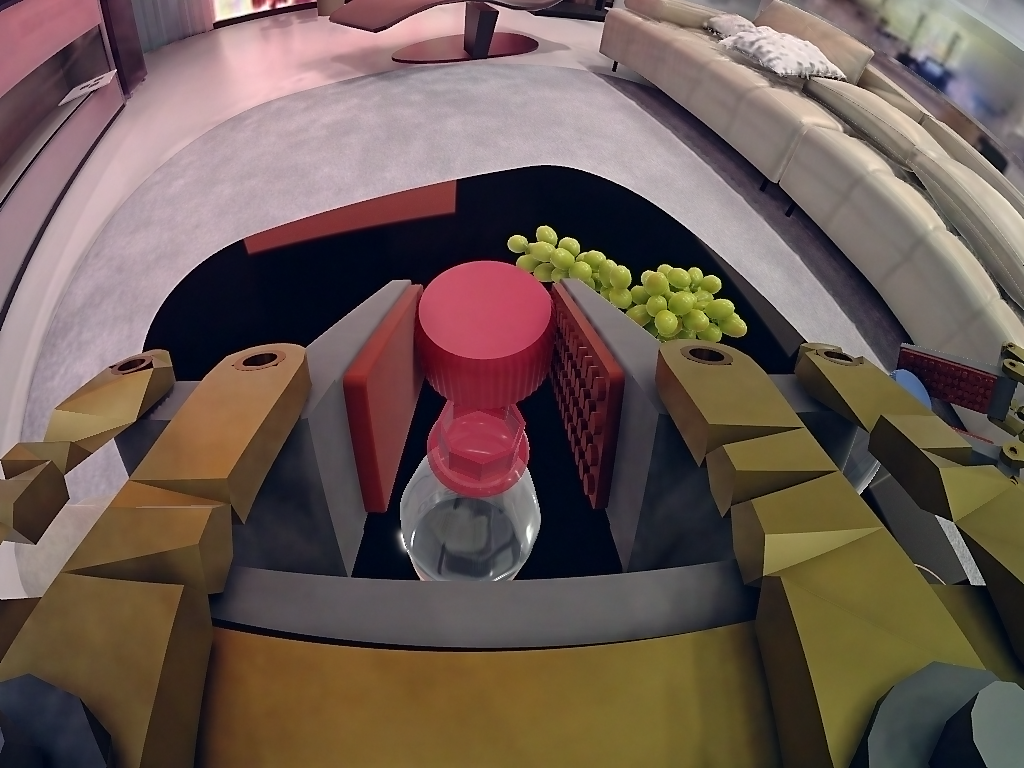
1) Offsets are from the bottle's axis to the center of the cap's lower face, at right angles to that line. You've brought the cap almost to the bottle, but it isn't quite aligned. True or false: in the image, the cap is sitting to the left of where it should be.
True

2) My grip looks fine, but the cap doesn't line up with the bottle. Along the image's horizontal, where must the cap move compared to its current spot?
To the right of it.

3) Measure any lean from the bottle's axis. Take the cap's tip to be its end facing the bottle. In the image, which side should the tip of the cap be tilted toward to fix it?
Left

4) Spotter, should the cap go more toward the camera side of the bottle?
Yes
